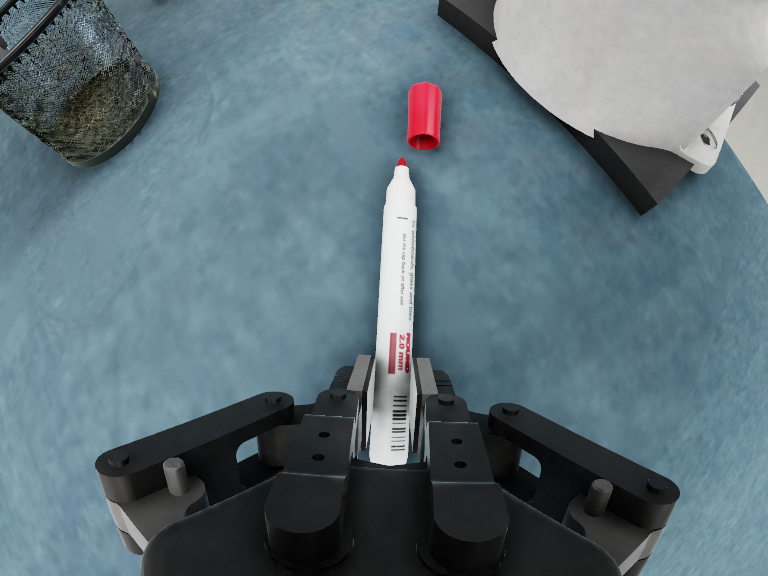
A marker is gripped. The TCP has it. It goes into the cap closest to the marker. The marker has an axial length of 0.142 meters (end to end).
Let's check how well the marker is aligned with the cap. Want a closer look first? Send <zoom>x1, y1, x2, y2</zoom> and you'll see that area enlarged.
<zoom>340, 100, 460, 220</zoom>
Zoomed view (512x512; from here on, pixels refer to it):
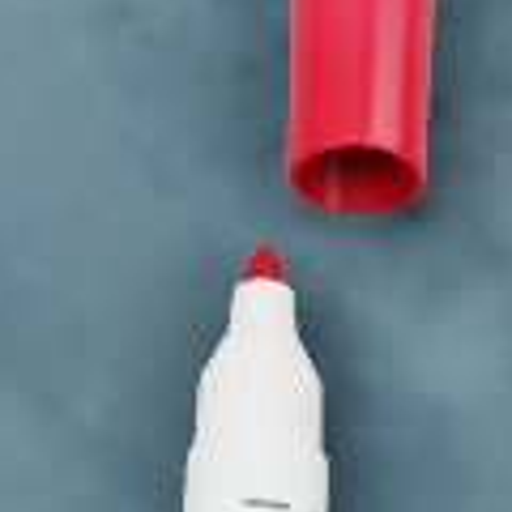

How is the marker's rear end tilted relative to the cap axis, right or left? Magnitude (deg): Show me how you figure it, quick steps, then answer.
Leading end at [265, 248]
20 mm back along its center line: [259, 408]
If it were straight, that would be at [255, 409]
The difference has a component of 4.5 px right
At about 9.51 px/mm, that's 4.5 / 9.51 = 0.5 mm
Its rear end leans asin(0.5 / 20) = 1° that way, so its leading end points left
Answer: 1 deg right

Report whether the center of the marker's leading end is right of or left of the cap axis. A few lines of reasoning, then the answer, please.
Leading end at [265, 248], cap at [356, 180]
Gap along the axis ≈ 8.5 mm
Pushed straight in, it lands at [269, 184]
Its miss has a component of 86.0 px left
Scale that way ≈ 8.98 px/mm
Offset = 86.0 / 8.98 = 9.6 mm
Answer: Left

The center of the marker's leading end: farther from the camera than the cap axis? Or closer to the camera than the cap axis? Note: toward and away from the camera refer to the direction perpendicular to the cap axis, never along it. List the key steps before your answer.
Leading end at [265, 248], cap at [356, 180]
Gap along the axis ≈ 8.5 mm
Pushed straight in, it lands at [269, 184]
Its miss has a component of 9.3 px farther from the camera
Scale that way ≈ 4.8 px/mm
Offset = 9.3 / 4.8 = 1.9 mm
Answer: Farther
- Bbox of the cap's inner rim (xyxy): [296, 146, 416, 211]
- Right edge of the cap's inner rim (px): [416, 184]
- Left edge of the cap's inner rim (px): [296, 176]
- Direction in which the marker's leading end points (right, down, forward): [0.05, -0.97, 0.23]
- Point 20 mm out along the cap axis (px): [349, 336]
